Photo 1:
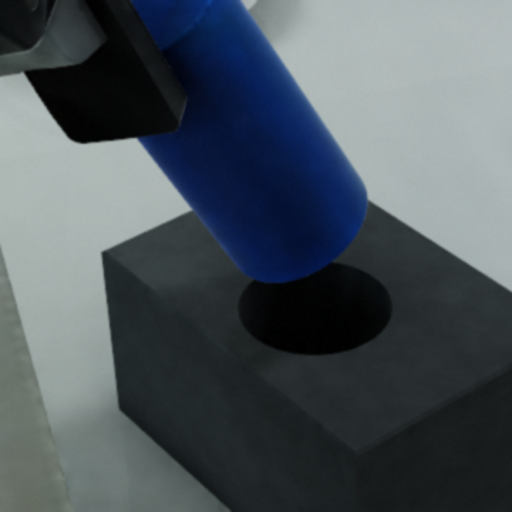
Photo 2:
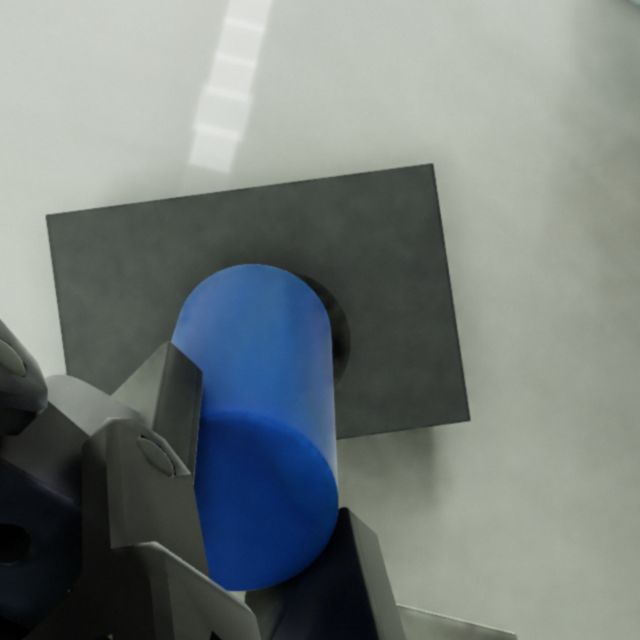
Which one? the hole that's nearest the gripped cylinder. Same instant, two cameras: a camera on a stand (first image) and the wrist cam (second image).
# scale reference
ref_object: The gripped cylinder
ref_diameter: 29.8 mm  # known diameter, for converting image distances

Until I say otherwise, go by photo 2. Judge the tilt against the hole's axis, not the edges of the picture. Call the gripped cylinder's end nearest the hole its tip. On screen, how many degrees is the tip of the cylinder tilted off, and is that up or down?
27°, up
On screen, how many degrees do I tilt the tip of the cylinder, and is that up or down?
27°, down
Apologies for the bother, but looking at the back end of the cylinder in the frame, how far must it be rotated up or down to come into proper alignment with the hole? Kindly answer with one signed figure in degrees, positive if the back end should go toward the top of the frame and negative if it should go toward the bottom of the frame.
+27°
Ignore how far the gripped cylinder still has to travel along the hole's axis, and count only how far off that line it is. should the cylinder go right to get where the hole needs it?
yes
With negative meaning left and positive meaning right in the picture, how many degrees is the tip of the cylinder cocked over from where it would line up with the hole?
3°
